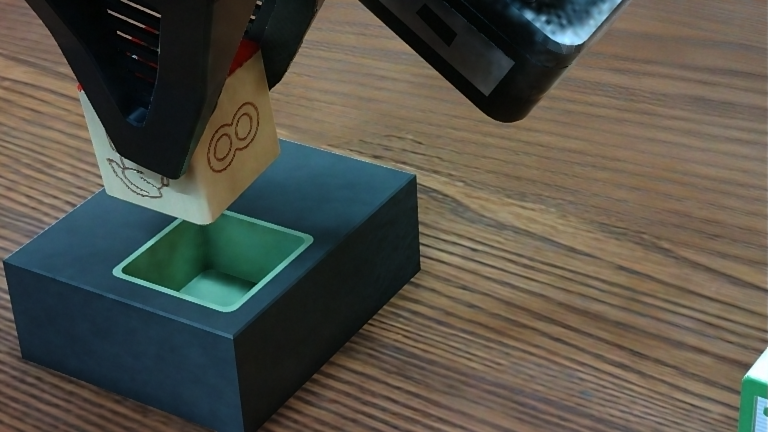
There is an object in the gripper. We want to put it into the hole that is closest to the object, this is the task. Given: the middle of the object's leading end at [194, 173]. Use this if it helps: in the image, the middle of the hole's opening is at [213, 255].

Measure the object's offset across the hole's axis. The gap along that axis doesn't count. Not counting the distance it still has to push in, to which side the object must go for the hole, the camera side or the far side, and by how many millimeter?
To the camera side, 1.5 mm.
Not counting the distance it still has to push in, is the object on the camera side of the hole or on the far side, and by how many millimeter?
On the far side, 1.5 mm.
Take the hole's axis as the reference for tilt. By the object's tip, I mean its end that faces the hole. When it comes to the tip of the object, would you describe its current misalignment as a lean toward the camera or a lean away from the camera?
Away
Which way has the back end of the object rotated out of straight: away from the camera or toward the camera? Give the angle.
Toward the camera, 7°
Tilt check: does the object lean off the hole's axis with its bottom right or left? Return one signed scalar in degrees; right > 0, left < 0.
5
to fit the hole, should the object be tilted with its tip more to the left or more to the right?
left
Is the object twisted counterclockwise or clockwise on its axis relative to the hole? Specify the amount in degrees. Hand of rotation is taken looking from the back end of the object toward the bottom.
clockwise, 1 degree
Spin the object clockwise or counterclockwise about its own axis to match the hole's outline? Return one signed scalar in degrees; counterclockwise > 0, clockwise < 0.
1
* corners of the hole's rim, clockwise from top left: [116, 271], [200, 206], [309, 239], [229, 309]
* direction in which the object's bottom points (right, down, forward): [0.11, 0.77, 0.63]
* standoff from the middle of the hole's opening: 21.8 mm
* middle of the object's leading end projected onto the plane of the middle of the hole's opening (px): [204, 252]
